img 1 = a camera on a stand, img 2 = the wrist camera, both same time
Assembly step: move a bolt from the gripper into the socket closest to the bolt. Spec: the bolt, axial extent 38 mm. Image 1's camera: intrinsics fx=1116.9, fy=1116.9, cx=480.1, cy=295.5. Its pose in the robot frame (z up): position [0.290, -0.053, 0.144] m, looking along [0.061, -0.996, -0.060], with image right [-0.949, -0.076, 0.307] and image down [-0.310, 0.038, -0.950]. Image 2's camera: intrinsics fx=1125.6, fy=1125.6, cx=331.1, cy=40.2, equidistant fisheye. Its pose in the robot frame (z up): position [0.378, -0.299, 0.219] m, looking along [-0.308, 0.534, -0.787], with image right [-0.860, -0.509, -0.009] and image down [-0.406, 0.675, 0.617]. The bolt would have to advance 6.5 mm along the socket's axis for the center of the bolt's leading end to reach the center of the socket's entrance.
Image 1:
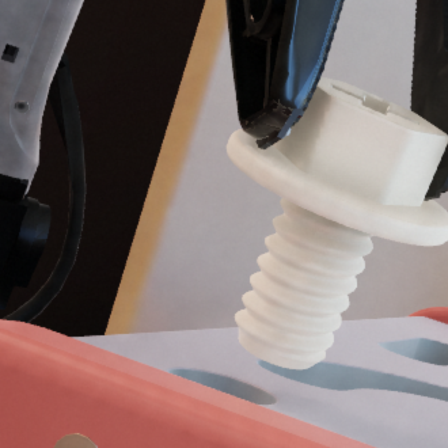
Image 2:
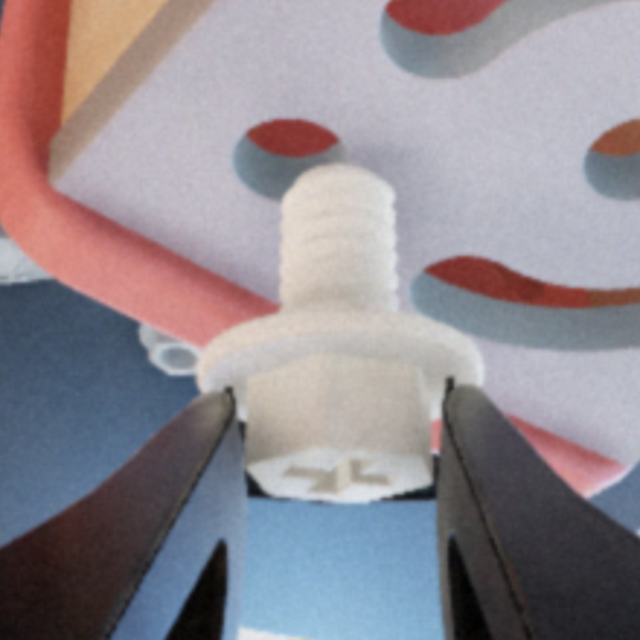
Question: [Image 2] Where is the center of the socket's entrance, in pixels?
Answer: (290, 162)
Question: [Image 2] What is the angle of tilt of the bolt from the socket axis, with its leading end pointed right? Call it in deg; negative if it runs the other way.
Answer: -1
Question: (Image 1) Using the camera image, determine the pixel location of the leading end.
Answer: (277, 350)
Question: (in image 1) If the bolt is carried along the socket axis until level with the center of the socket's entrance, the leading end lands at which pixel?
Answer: (264, 392)
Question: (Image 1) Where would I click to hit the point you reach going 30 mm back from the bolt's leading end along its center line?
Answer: (355, 160)
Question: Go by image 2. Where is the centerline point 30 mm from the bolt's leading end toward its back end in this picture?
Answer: (343, 408)
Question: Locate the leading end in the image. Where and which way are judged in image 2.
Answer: (341, 187)
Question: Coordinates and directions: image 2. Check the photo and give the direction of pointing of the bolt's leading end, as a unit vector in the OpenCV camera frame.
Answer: [-0.01, -0.77, 0.64]
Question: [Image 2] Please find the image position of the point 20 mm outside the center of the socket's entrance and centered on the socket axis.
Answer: (285, 278)
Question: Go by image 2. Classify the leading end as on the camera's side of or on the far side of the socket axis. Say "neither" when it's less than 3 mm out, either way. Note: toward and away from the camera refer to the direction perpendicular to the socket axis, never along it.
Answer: neither
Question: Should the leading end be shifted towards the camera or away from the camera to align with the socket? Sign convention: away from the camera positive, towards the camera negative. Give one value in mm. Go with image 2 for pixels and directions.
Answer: 2.1
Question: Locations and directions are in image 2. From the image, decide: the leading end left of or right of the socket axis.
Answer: Right
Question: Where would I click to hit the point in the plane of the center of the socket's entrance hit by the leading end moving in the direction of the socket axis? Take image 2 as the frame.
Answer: (341, 152)
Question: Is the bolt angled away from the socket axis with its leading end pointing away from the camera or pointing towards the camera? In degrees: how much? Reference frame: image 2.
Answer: Towards, 12 degrees
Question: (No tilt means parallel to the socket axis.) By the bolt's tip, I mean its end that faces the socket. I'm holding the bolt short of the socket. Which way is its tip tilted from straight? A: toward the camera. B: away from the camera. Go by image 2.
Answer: A
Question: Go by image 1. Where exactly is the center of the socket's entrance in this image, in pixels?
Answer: (223, 386)
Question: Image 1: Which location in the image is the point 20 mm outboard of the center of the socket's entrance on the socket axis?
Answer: (265, 250)
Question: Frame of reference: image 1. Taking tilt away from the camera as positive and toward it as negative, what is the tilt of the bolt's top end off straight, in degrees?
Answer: -11°
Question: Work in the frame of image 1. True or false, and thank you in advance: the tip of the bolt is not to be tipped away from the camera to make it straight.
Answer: True
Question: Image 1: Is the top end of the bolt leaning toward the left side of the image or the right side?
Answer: Right side
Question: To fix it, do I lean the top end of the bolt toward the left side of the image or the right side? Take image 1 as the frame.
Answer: Left side
